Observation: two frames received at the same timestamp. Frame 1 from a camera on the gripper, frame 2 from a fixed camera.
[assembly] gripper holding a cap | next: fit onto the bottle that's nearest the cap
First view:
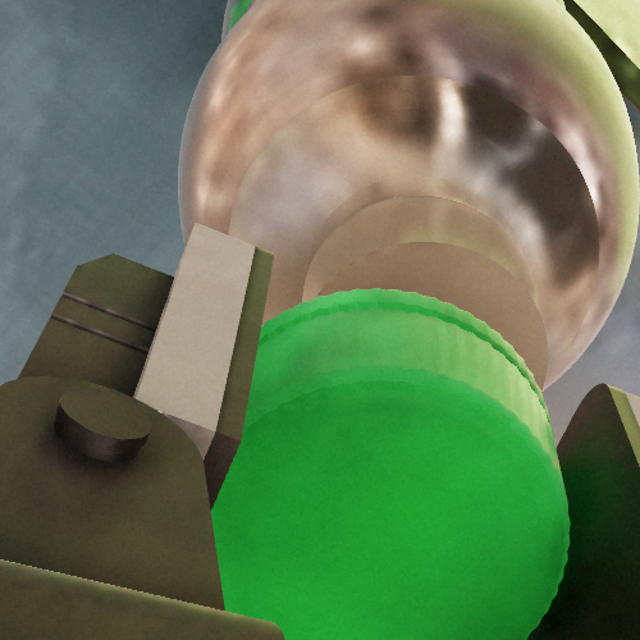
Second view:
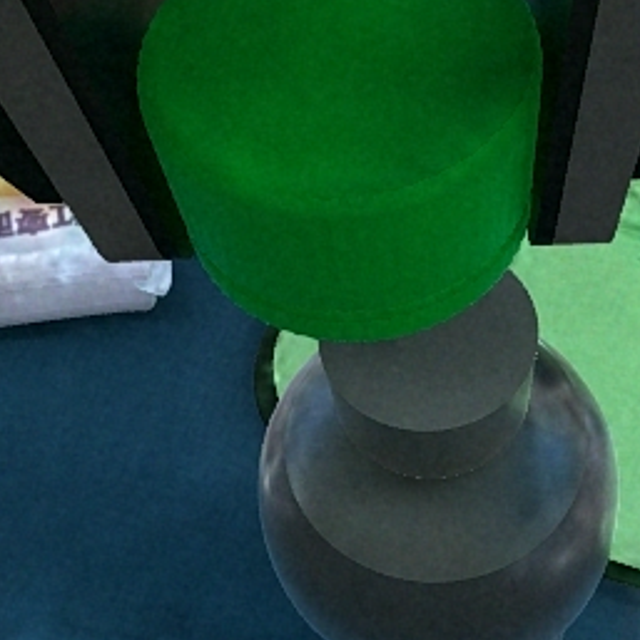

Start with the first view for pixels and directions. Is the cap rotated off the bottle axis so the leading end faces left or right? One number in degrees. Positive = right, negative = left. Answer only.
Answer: -1
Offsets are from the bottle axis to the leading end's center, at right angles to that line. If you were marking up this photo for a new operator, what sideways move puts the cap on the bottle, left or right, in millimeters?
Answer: Right, 4.9 mm
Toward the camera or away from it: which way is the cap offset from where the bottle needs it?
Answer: Toward
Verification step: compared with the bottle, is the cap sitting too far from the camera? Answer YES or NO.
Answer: NO
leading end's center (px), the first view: (375, 450)
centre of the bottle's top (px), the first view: (423, 360)
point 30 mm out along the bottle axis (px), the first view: (435, 505)
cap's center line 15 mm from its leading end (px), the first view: (378, 536)
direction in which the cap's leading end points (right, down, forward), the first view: [-0.05, -0.43, 0.90]
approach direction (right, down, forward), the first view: [-0.03, -0.44, 0.90]
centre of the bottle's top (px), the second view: (427, 329)
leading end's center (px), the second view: (360, 201)
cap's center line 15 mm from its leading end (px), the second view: (340, 67)
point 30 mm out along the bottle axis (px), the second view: (416, 145)
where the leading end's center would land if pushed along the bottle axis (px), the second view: (381, 333)
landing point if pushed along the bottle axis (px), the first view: (374, 344)
